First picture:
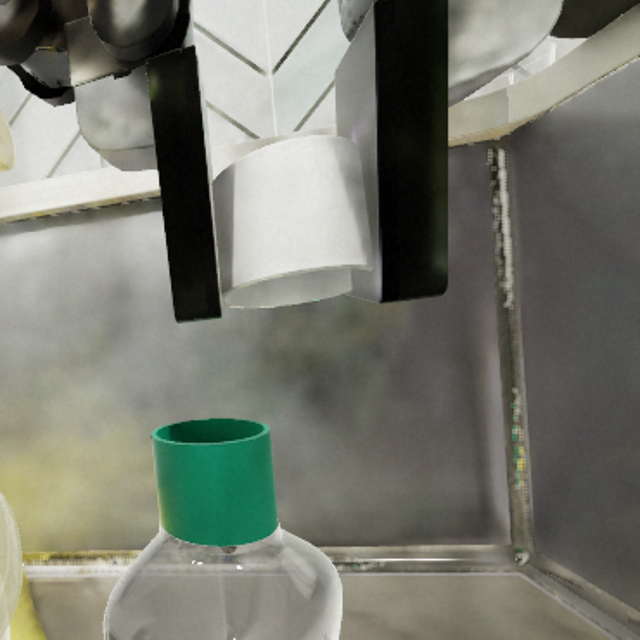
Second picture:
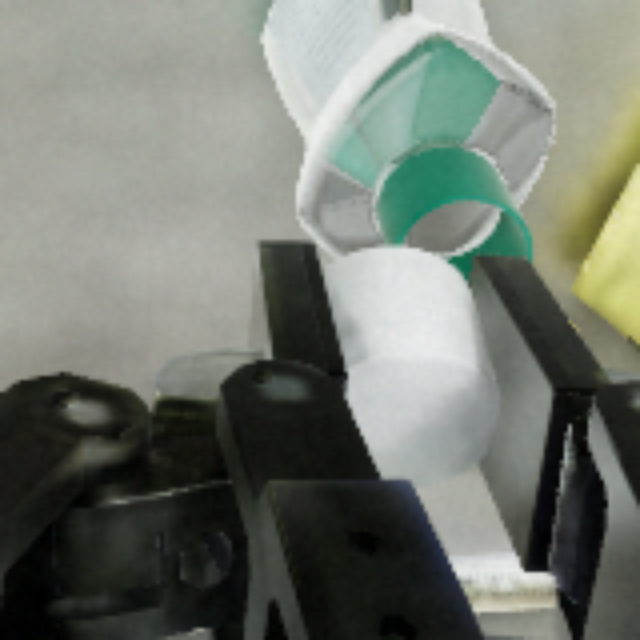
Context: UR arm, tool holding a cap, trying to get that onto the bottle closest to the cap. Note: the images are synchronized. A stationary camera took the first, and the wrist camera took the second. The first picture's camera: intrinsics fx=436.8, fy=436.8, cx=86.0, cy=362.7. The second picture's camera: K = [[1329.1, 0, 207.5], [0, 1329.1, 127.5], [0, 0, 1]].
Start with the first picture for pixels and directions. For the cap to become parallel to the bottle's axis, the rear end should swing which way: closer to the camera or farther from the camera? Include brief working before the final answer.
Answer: If it were straight, the cap would be seen about 93° from end-on
It's seen about 102° from end-on
Its rear end leans 102 - 93 = 9° farther from the camera, so its leading end points closer to the camera
Final answer: closer

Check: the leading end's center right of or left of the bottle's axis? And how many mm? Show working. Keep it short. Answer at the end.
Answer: Leading end at (294, 290), bottle at (208, 429)
Gap along the axis ≈ 22.2 mm
Pushed straight on, it lands at (306, 431)
Its miss has a component of 97.0 px right
Scale that way ≈ 6.38 px/mm
Offset = 97.0 / 6.38 = 15.2 mm
Final answer: 15.2 mm right

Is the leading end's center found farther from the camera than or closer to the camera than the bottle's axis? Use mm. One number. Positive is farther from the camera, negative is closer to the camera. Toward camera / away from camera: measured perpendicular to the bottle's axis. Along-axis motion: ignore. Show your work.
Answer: The first picture: leading end at (294, 290), bottle at (208, 429)
The second picture: leading end at (382, 317), bottle at (462, 258)
Let g be the gap along the axis, d the offset away from the first picture's camera, and s the offset to the right in the first picture
s ≈ 15.2 mm
In the first picture it looks 20.6 mm out along the axis: 0.97 g + 0.22 d - 0.02 s = 20.6
In the second picture it looks 3.3 mm out along the axis: 0.53 g + 0.75 d - 0.41 s = 3.3
Solving: g = 22.2 mm, d = -3.0 mm
Final answer: -3.0
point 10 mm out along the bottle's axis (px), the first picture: (203, 373)
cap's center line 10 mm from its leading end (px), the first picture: (286, 229)
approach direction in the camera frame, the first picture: [0.11, 0.99, 0.05]
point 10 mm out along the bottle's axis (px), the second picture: (477, 295)
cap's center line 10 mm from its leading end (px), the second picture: (393, 373)
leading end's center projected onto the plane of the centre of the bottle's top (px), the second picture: (359, 232)
